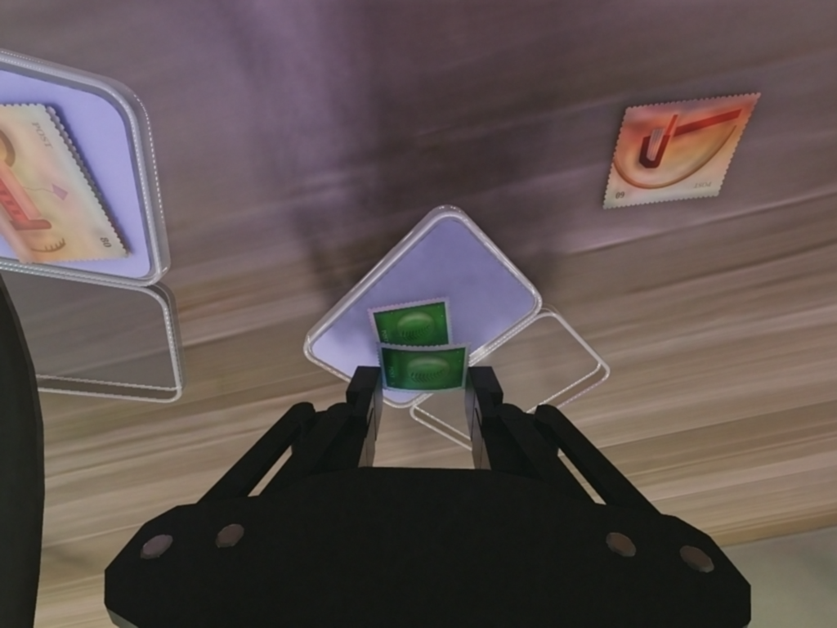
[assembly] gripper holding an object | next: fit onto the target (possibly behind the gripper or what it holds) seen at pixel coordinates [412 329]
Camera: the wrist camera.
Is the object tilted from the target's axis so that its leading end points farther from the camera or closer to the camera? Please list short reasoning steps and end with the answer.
If it were straight, the object would be seen about 45° from end-on
It's seen about 51° from end-on
Its back end leans 51 - 45 = 6° farther from the camera, so its leading end points closer to the camera
So: closer
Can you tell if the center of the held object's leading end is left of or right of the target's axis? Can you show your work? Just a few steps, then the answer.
Leading end at [423, 366], target at [412, 329]
Gap along the axis ≈ 20.3 mm
Pushed straight on, it lands at [418, 328]
Its miss has a component of 5.7 px right
Scale that way ≈ 2.62 px/mm
Offset = 5.7 / 2.62 = 2.2 mm
So: right
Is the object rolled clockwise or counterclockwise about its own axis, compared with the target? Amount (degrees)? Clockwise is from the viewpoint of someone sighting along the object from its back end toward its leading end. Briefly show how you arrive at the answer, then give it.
Across its leading end, its midline runs from [379, 366] to [468, 366]
Matched to the target, that would run from [379, 369] to [468, 363]
So it's rolled about 5° clockwise
So: 5 deg clockwise
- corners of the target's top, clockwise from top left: [366, 308], [449, 296], [453, 347], [379, 358]
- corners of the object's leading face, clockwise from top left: [375, 341], [471, 340], [466, 388], [382, 388]
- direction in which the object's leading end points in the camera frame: [0.01, -0.68, 0.74]
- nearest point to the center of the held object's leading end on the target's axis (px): [417, 366]
